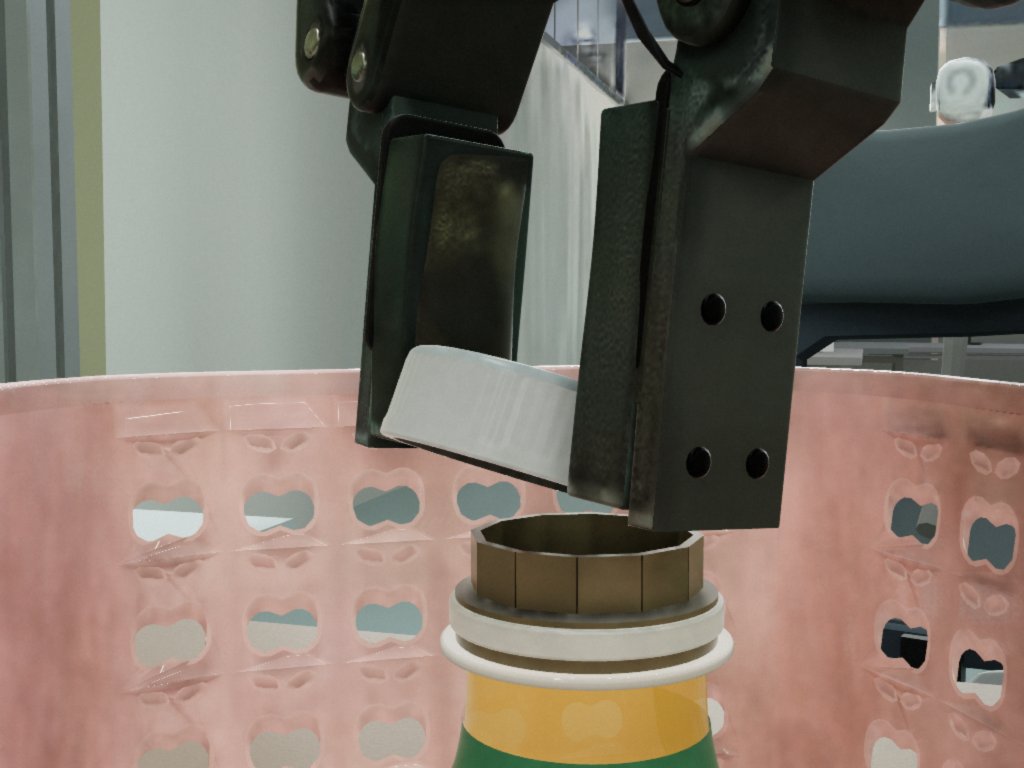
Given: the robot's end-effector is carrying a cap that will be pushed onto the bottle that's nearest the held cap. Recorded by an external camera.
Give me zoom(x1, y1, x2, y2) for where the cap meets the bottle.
zoom(200, 168, 800, 768)
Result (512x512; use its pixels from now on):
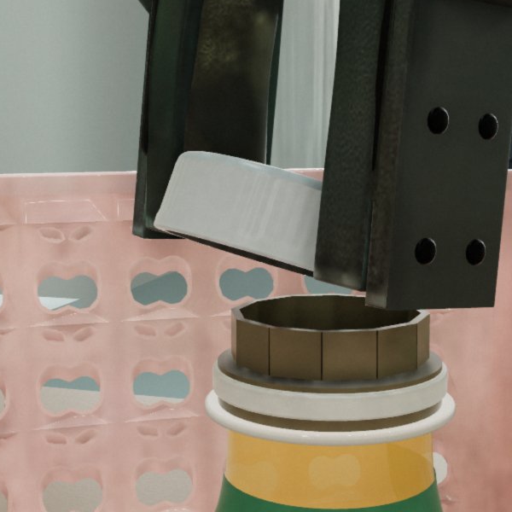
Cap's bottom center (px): [269, 261]
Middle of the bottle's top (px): [329, 310]
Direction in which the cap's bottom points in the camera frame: [-0.29, 0.95, -0.10]
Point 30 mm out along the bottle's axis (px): [330, 132]
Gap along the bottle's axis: 9.4 mm
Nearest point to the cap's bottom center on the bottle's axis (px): [329, 255]
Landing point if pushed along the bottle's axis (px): [269, 319]
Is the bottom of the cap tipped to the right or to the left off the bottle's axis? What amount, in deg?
Left, 16°
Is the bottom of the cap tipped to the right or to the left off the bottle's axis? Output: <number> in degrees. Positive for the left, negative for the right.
16
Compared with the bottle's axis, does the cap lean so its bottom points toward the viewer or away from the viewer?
Toward
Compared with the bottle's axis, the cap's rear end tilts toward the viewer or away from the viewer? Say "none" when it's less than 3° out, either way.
Away
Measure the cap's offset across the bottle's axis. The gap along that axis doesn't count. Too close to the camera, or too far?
Too close.
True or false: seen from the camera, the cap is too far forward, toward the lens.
True
